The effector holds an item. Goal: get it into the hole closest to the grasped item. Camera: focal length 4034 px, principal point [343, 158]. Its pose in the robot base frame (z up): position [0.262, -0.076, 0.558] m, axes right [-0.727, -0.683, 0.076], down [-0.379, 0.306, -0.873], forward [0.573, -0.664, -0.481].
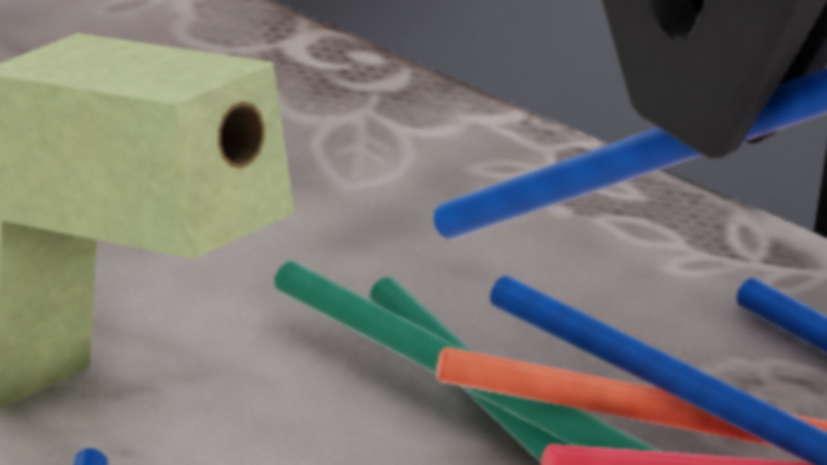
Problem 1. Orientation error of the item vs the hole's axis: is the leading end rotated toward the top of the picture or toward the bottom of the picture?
Down

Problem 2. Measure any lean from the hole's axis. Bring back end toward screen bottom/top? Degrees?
Toward screen bottom, 18°

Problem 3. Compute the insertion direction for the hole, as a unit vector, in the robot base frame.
[0.96, 0.00, -0.28]
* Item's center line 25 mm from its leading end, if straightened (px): [598, 248]

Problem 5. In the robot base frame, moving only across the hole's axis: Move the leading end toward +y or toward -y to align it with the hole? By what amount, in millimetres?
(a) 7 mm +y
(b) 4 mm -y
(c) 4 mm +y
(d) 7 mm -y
c
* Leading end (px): [446, 221]

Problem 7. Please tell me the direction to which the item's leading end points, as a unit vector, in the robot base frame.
[0.79, -0.07, -0.61]

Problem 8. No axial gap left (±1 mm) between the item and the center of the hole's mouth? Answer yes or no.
No

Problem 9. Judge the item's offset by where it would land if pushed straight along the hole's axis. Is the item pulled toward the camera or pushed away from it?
pushed

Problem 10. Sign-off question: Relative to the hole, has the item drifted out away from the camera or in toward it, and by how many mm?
Out away from the camera, 7 mm
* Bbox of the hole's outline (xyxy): [220, 105, 261, 163]
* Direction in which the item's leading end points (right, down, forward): [-0.57, 0.22, 0.79]
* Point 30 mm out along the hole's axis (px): [410, 163]
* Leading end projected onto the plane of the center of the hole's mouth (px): [269, 189]

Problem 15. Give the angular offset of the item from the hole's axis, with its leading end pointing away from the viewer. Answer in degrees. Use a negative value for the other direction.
13
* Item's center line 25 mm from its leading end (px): [569, 179]

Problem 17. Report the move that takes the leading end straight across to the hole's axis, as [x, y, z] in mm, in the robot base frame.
[2.4, 3.6, 8.4]

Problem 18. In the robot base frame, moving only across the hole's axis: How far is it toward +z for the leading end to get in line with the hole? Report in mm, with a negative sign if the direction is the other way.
8
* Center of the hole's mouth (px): [241, 134]
